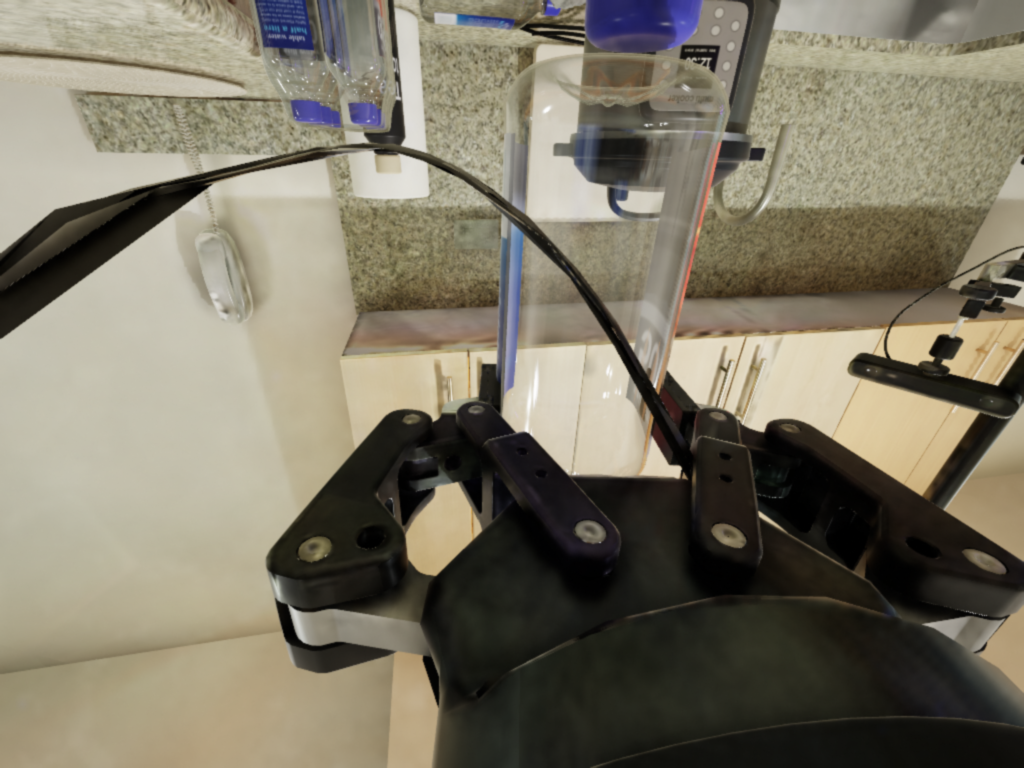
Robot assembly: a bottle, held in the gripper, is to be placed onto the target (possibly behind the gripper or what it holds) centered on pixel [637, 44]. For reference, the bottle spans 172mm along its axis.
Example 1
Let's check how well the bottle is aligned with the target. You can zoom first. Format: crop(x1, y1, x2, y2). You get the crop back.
crop(480, 0, 850, 370)
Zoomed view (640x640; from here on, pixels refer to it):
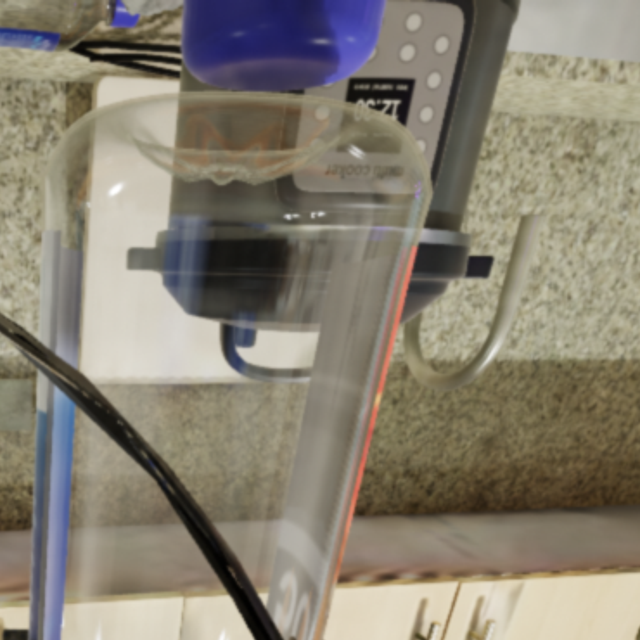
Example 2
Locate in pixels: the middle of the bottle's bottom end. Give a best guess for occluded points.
(231, 126)
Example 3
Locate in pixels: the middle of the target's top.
(272, 77)
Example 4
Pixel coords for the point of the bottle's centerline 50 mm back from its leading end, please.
(192, 432)
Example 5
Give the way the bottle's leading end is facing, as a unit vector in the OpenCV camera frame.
[0.05, -0.89, -0.45]
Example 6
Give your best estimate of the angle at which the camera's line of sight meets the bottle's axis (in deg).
79 degrees
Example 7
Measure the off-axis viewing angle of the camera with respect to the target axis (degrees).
80 degrees
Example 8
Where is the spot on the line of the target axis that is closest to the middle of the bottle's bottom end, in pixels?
(266, 125)
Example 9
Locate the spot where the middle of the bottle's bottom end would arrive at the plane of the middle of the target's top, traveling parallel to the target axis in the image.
(237, 78)
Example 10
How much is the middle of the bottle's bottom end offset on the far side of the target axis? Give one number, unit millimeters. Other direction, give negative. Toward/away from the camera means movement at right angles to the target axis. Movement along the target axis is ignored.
0.6
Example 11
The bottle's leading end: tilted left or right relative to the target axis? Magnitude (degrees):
Right, 1 degree
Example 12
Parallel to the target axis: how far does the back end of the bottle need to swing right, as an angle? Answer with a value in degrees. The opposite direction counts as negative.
1
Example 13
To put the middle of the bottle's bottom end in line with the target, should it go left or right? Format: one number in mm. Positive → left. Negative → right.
-5.7
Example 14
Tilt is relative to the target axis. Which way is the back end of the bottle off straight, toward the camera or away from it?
Toward the camera, by 3°.
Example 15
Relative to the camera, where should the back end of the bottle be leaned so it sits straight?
Away from the camera
